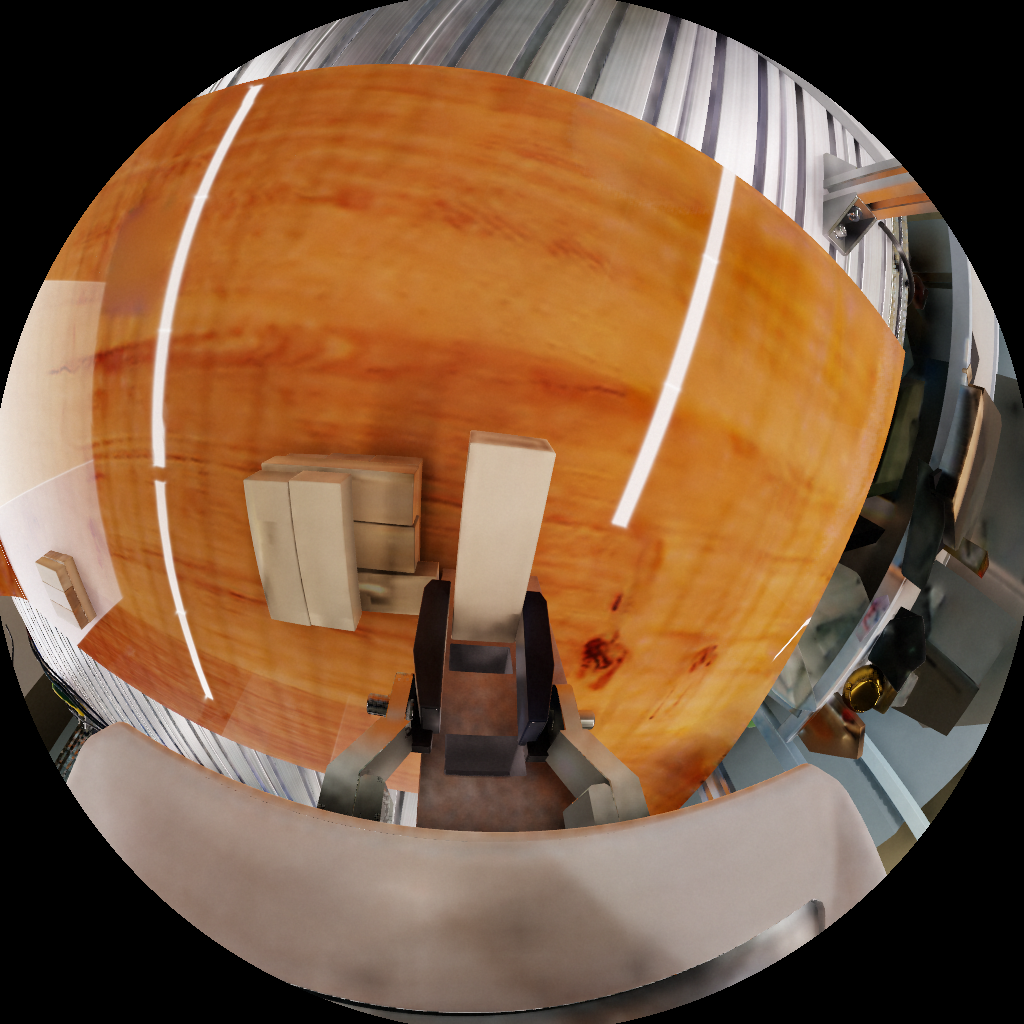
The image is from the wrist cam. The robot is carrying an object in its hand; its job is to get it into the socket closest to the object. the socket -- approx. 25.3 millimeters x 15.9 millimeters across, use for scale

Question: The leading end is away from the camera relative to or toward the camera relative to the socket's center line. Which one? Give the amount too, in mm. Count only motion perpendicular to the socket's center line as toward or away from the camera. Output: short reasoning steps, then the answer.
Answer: Leading end at (482, 628), socket at (480, 658)
Gap along the axis ≈ 13.6 mm
Pushed straight in, it lands at (479, 652)
Its miss has a component of 5.7 px away from the camera
Scale that way ≈ 1.67 px/mm
Offset = 5.7 / 1.67 = 3.4 mm
Answer: 3.4 mm away
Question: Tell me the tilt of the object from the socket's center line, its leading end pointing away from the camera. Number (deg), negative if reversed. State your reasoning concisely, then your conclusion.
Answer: If it were straight, the object would be seen about 50° from end-on
It's seen about 45° from end-on
Its tail end leans 50 - 45 = 5° toward the camera, so its leading end points away from the camera
Answer: 5
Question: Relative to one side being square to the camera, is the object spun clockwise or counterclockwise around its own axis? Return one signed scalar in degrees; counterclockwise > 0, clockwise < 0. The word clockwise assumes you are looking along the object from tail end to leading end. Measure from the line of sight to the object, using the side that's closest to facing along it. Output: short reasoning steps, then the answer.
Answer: Across its leading end, its midline runs from (451, 626) to (512, 630)
Square to the camera, that would run from (452, 623) to (513, 632)
So it's rolled about 7° counterclockwise
Answer: 7
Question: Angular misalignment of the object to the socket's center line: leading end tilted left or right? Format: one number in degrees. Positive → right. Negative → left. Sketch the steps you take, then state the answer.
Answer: Leading end at (482, 628)
50 mm back along its center line: (499, 516)
If it were straight, that would be at (499, 510)
The difference has a component of 1.3 px right
At about 3.12 px/mm, that's 1.3 / 3.12 = 0.4 mm
Its tail end leans asin(0.4 / 50) = 0° that way
Answer: 0
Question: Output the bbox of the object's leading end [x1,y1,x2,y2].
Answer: [451, 613, 514, 643]
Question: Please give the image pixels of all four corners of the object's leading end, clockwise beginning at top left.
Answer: (452, 613), (511, 617), (514, 643), (451, 640)
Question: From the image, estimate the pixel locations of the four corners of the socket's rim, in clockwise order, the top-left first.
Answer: (450, 643), (509, 647), (513, 674), (448, 670)
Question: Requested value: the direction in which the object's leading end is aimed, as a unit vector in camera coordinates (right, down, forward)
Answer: [-0.15, 0.88, 0.44]
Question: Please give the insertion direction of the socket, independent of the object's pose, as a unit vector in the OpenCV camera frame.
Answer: [-0.15, 0.92, 0.37]
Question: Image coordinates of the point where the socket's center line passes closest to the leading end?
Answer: (483, 634)
